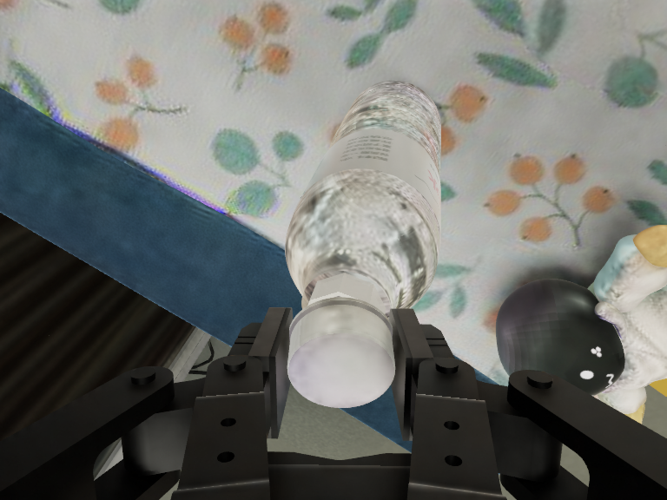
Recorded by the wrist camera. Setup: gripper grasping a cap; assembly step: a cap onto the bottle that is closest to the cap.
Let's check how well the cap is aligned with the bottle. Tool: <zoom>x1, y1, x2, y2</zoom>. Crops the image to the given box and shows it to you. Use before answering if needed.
<zoom>240, 240, 390, 390</zoom>
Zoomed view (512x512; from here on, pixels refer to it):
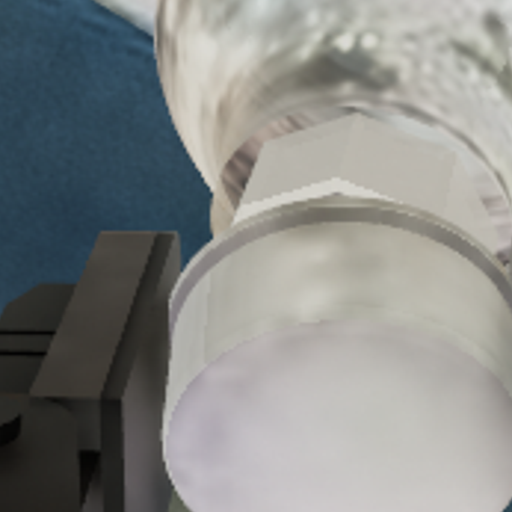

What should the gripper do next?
Tilt the cap's tail end 10° left, pivoting on its leading end. Move the cap 2.0 mm to the far side. Then slide it straight on.
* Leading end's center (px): (345,336)
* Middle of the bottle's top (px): (345,295)
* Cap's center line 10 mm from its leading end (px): (345,420)
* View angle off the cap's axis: 43°
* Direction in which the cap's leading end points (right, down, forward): [0.02, -0.55, 0.84]
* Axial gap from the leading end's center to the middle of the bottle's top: 7.7 mm
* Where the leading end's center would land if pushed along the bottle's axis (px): (359,281)
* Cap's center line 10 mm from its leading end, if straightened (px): (325,414)
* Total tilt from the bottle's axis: 10°
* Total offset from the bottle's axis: 2.2 mm
